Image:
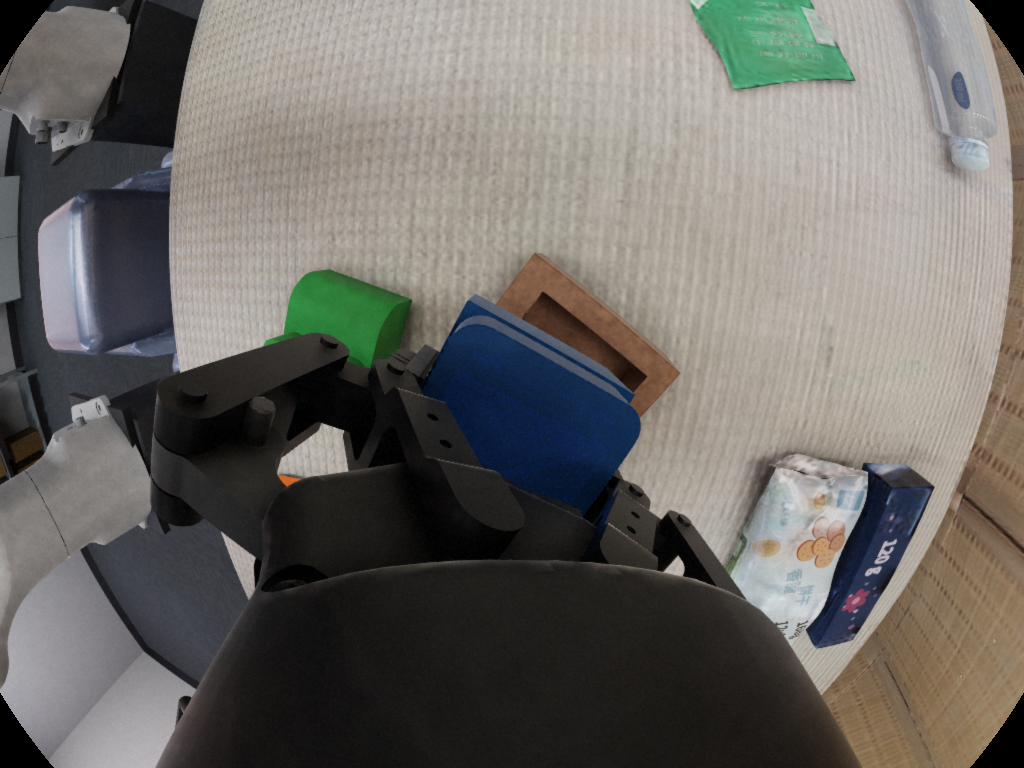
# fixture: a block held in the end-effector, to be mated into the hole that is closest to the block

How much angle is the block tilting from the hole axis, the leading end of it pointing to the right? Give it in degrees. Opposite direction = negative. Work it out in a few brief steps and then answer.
Leading end at (505, 396)
50 mm back along its center line: (507, 447)
If it were straight, that would be at (477, 451)
The difference has a component of 27.4 px to the right
At about 3.31 px/mm, that's 27.4 / 3.31 = 8.3 mm
Its rear end leans asin(8.3 / 50) = 10° that way, so its leading end points to the left
Answer: -10
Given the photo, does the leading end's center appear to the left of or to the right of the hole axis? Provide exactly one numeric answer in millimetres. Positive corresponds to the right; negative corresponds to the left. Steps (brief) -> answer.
Leading end at (505, 396), hole at (554, 384)
Gap along the axis ≈ 32.0 mm
Pushed straight in, it lands at (516, 375)
Its miss has a component of 39.1 px to the left
Scale that way ≈ 2.06 px/mm
Offset = 39.1 / 2.06 = 19.0 mm
Answer: -19.0
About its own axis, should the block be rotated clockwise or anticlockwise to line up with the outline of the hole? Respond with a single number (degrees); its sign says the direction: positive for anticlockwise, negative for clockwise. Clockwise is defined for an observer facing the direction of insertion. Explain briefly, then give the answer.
Across its leading end, its midline runs from (438, 361) to (568, 430)
Matched to the hole, that would run from (443, 352) to (563, 437)
So it's rolled about 8° anticlockwise
Answer: -8
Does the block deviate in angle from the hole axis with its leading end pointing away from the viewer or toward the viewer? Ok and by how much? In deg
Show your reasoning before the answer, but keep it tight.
If it were straight, the block would be seen about 22° from end-on
It's seen about 18° from end-on
Its rear end leans 22 - 18 = 4° toward the viewer, so its leading end points away from the viewer
Answer: away, 4 degrees
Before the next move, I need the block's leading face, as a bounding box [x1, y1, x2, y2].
[406, 293, 607, 486]
